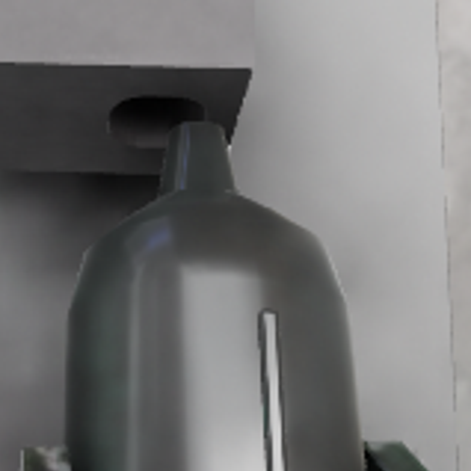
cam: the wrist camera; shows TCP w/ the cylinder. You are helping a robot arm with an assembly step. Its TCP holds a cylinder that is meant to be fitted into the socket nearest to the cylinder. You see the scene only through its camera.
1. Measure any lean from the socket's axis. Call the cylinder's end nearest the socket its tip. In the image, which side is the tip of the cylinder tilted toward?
Left

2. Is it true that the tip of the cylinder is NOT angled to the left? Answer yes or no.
no

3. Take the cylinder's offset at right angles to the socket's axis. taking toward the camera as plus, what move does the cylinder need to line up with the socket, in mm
-2 mm

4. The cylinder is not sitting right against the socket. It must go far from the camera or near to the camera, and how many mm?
Far from the camera, by 2 mm.

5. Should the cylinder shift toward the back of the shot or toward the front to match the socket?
Toward the back

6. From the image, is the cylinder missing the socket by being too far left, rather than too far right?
No

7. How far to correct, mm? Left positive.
7 mm
